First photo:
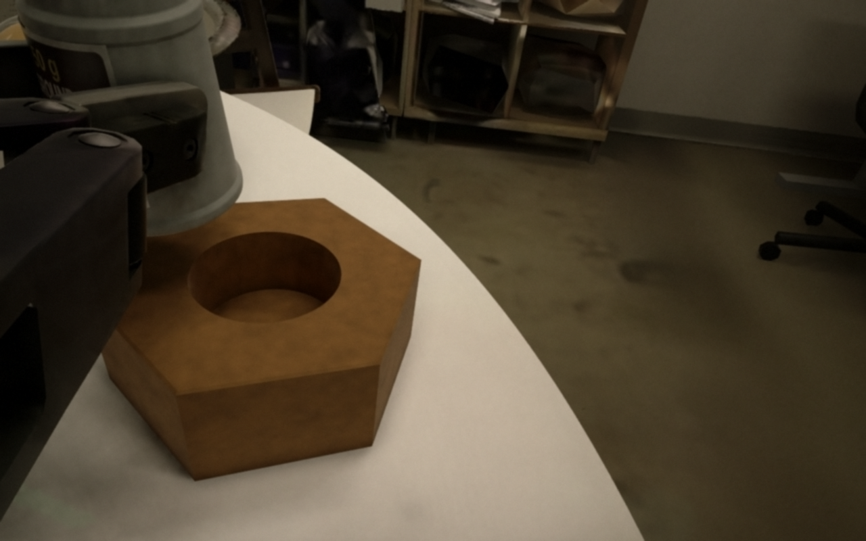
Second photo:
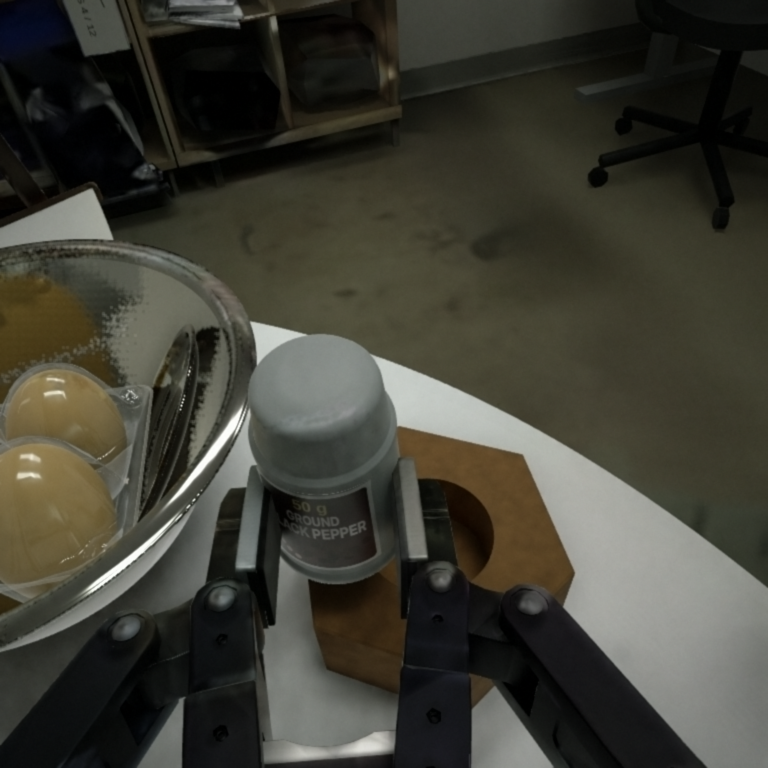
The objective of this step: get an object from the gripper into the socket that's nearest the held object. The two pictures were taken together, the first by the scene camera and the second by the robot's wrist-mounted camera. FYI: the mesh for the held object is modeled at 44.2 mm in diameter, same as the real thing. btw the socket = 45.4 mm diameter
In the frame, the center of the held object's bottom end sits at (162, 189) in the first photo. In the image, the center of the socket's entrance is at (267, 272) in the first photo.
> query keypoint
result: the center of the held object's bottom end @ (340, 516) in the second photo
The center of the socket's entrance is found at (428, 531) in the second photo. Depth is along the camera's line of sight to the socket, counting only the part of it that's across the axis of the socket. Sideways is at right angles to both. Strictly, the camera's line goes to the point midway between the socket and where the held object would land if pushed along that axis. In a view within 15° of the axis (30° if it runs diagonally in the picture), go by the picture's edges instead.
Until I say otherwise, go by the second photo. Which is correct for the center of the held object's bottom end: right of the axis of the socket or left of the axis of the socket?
Left
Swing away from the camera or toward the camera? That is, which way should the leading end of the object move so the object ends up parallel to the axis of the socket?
Toward
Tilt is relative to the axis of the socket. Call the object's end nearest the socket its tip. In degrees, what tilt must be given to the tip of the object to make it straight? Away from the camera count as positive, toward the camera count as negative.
-5°
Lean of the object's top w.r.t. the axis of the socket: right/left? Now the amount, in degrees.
Right, 1°
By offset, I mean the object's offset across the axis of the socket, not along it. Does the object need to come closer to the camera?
No.
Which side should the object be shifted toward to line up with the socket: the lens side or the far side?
the far side
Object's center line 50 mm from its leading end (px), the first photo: (117, 6)
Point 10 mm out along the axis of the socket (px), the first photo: (265, 246)
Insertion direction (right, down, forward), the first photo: [-0.12, 0.79, 0.60]
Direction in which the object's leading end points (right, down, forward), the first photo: [-0.11, 0.74, 0.67]
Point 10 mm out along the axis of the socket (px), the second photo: (428, 516)
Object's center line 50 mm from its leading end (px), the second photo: (323, 425)
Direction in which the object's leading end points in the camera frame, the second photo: [0.03, 0.63, 0.78]
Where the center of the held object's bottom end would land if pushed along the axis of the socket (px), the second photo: (347, 553)
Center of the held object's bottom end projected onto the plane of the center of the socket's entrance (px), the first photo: (175, 256)
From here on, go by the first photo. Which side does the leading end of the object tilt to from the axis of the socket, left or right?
Right
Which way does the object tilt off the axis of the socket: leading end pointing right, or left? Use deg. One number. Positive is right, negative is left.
2
